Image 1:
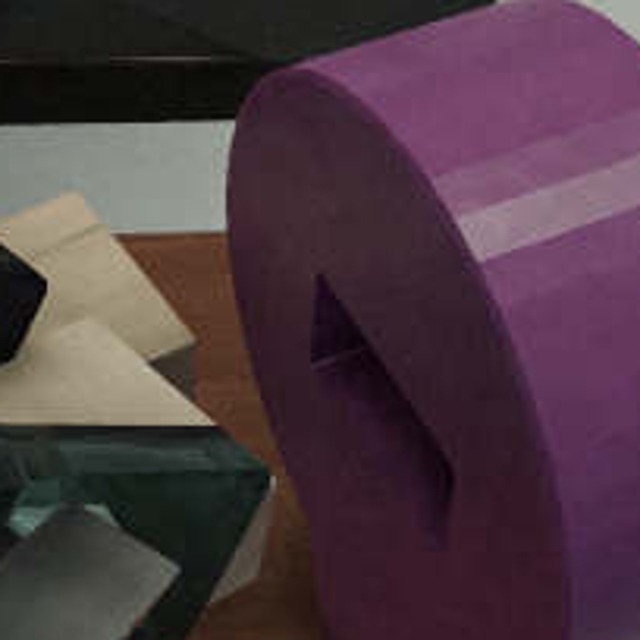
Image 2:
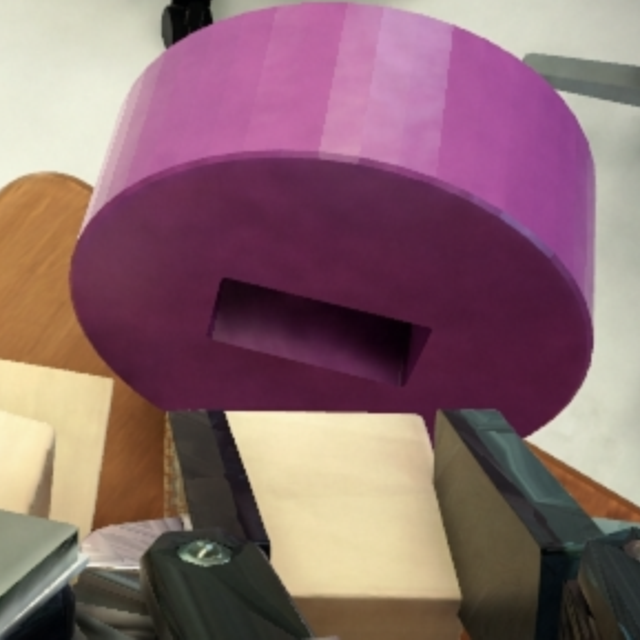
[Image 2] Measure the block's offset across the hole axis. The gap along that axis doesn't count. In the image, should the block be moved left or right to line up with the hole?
Left
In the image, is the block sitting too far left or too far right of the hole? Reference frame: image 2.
Right
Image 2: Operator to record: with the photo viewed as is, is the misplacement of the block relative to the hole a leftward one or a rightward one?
Rightward
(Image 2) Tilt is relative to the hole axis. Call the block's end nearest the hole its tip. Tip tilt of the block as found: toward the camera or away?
As found, the tip is tilted 9° away from the camera.
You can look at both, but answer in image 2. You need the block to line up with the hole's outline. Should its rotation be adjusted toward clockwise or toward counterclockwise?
It should be adjusted toward clockwise.
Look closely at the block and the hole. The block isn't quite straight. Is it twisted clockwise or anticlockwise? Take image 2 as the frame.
anticlockwise
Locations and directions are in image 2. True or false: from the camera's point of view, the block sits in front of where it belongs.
True
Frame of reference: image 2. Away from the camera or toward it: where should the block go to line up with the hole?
Away from it
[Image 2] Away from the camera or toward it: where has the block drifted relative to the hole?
Toward it
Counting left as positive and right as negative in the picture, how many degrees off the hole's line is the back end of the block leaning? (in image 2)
-15°
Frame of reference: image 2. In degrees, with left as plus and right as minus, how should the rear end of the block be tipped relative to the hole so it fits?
+15°
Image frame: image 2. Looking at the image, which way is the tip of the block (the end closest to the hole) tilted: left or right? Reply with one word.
left
